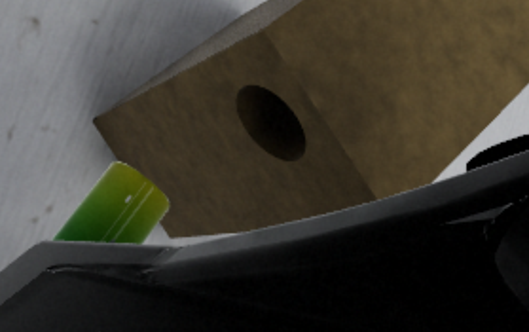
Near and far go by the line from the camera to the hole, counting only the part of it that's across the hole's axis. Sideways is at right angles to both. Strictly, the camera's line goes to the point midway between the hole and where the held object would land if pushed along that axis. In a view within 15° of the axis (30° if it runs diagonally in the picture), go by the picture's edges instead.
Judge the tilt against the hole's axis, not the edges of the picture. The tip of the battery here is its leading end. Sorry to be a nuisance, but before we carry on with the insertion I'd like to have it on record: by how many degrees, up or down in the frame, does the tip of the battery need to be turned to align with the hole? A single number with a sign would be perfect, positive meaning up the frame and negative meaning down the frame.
-14°

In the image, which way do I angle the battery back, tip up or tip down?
Tip down

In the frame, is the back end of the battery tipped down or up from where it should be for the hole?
down

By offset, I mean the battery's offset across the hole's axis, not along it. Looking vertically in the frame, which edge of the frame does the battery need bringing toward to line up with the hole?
The bottom edge

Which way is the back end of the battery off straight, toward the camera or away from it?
Away from the camera, by 12°.

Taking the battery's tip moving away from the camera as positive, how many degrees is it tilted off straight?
-12°

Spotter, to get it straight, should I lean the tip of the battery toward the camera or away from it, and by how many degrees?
Away from the camera, 12°

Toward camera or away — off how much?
4 mm away from the camera.
